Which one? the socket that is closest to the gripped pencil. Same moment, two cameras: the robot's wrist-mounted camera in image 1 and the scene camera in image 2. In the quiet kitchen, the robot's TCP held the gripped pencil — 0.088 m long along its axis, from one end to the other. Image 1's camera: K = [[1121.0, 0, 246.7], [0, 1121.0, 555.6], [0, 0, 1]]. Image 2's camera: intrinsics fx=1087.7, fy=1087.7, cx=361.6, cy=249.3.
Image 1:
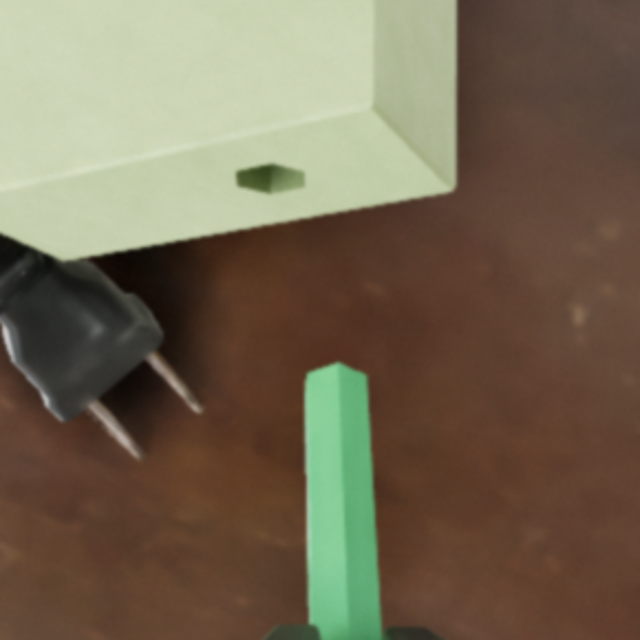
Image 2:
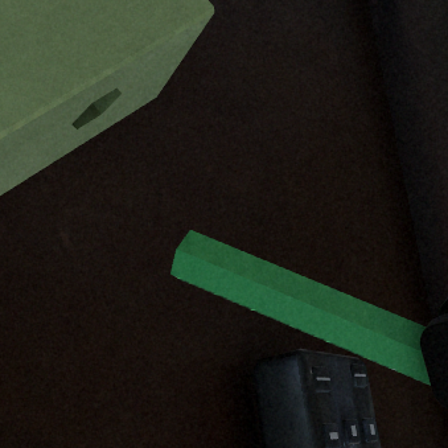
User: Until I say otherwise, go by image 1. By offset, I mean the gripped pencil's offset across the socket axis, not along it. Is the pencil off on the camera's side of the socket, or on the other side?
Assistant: the other side
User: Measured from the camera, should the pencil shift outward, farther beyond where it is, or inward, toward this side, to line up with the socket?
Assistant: Inward
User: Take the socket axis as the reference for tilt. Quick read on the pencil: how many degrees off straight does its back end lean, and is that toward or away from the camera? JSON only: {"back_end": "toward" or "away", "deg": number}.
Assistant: {"back_end": "toward", "deg": 31}
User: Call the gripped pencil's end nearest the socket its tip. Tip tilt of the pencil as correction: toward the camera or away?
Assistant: As correction, the tip should be tilted 31° toward the camera.
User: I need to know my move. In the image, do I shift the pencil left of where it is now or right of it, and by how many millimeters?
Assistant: Left of it, 7.5 mm
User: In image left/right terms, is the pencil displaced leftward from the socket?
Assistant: No
